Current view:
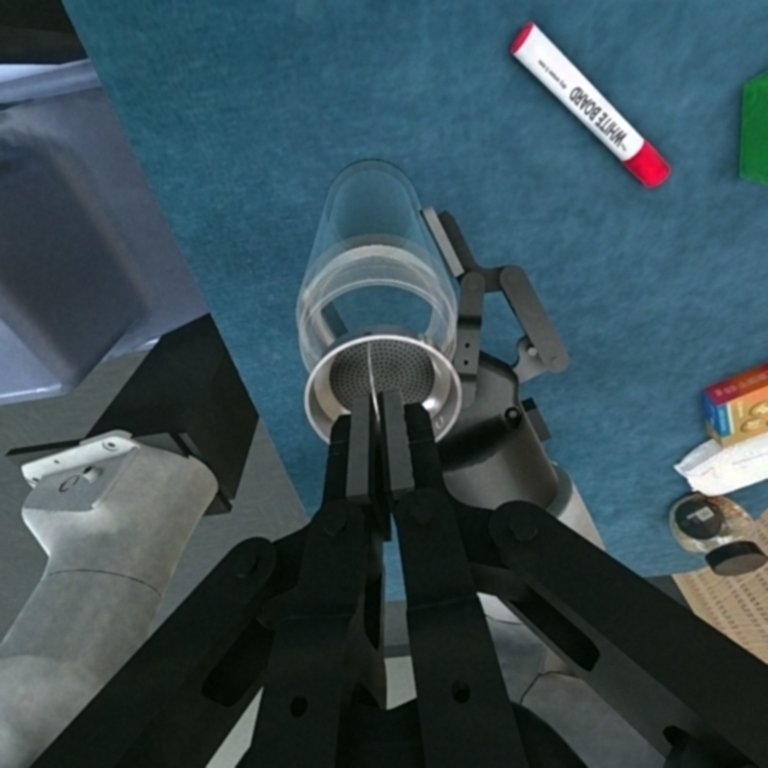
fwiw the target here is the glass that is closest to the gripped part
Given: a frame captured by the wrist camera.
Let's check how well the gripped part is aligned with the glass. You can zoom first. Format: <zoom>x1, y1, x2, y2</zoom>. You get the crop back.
<zoom>290, 250, 520, 480</zoom>
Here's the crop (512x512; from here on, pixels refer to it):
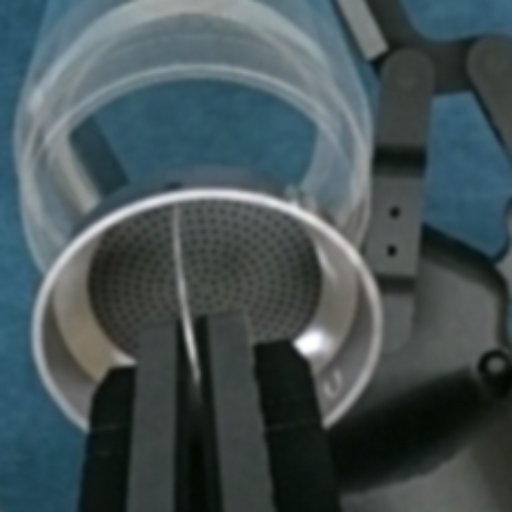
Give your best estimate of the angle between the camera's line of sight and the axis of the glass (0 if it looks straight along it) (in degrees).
35 deg
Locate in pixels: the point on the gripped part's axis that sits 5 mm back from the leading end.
[206, 306]
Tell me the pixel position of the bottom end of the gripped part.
[205, 288]
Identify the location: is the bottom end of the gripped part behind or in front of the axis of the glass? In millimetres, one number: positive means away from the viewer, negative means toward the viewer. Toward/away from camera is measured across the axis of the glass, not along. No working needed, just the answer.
-0.6
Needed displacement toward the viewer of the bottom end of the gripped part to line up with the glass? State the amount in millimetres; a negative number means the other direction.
-0.6
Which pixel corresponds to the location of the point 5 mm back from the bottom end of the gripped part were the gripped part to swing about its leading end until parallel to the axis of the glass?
[206, 308]
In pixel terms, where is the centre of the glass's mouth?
[196, 224]
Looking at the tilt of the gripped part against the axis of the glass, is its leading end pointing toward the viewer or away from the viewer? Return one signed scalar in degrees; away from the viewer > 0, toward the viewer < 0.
5
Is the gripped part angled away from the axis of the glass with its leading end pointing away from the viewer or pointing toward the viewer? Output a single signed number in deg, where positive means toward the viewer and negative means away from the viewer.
-5
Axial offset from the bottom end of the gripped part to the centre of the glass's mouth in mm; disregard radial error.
18.7 mm
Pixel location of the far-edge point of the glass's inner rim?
[203, 339]
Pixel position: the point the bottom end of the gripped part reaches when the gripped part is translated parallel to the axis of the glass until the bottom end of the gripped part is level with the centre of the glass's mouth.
[201, 221]
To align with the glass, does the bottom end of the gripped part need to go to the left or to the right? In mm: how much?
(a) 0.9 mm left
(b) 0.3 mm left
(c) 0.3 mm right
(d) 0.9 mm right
a
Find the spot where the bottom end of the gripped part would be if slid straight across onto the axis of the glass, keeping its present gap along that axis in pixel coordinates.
[200, 291]
